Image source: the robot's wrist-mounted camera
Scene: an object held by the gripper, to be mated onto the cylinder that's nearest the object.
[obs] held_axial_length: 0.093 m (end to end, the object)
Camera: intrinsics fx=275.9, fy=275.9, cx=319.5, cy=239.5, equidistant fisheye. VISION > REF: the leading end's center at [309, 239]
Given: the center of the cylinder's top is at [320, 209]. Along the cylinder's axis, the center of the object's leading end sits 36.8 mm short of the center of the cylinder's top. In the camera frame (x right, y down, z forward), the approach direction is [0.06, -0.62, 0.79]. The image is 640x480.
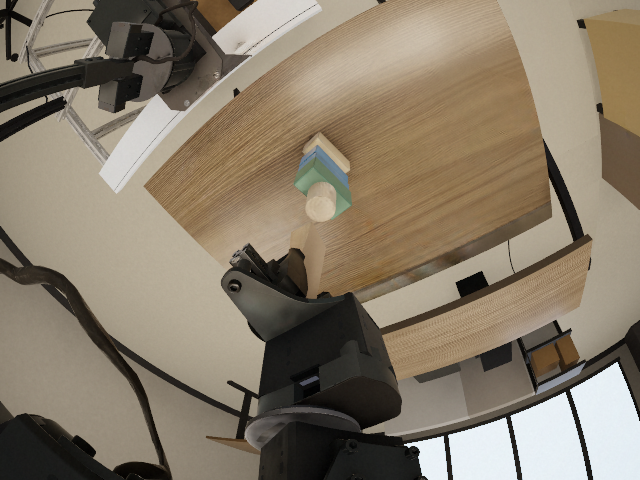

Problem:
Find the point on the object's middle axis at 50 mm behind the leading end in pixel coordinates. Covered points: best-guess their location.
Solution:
[306, 269]
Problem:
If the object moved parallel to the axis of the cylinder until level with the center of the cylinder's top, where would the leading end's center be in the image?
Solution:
[313, 215]
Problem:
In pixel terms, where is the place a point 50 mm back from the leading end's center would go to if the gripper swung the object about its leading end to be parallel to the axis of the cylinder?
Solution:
[303, 281]
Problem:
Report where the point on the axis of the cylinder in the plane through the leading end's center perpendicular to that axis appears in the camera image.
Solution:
[317, 232]
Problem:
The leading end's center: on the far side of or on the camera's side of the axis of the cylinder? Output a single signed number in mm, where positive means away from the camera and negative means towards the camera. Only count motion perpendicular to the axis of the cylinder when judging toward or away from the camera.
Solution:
8
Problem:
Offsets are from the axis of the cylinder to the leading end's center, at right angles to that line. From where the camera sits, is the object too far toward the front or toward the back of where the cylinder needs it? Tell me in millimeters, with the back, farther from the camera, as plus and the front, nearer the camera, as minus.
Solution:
+8 mm
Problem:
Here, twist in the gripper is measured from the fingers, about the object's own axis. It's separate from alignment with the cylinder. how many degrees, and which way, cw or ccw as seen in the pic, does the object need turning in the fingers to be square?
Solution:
8° ccw
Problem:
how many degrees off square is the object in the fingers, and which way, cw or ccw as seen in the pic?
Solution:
8° cw
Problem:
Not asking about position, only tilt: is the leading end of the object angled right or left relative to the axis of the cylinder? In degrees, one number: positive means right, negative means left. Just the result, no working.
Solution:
-1
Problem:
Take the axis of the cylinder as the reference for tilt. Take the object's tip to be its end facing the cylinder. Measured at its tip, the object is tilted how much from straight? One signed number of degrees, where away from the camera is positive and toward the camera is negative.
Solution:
+13°
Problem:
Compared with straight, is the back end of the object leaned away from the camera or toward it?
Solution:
Toward the camera
